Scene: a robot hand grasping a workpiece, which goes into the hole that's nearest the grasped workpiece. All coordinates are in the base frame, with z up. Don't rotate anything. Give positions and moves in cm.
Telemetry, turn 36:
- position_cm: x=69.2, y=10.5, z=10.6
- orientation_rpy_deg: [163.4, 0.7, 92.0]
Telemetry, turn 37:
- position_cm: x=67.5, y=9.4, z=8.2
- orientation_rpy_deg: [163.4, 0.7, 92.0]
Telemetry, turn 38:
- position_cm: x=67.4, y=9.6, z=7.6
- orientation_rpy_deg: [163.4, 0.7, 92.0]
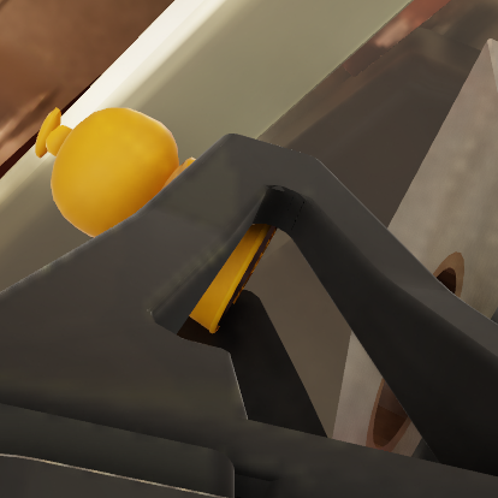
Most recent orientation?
[163.4, 0.7, 92.0]
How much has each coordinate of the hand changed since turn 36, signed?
x=-1.8, y=-0.9, z=-3.0
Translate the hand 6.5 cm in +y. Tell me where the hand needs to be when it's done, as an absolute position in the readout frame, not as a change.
x=67.4, y=16.1, z=7.6
